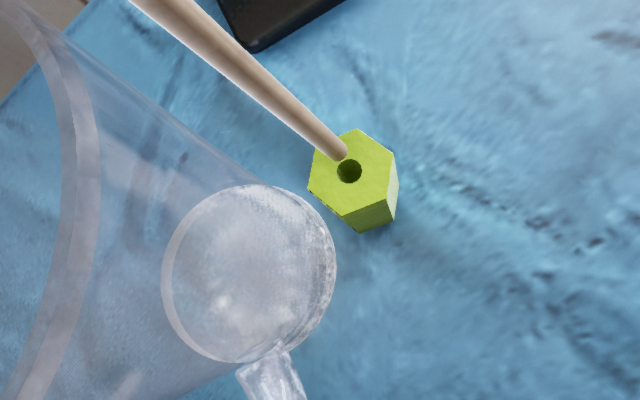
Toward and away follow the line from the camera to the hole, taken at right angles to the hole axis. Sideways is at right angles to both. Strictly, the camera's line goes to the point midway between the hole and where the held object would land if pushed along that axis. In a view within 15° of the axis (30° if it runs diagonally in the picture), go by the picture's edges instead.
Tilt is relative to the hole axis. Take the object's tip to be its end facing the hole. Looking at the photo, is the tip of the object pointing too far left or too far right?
It's pointing too far right.
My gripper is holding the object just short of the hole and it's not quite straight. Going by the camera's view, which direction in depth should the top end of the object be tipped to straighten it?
Toward the camera
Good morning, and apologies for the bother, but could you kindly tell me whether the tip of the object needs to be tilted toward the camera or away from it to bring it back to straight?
Away
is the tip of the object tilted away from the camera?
no
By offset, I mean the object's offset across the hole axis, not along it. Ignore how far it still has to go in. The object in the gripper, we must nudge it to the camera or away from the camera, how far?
To the camera, 4.2 mm.
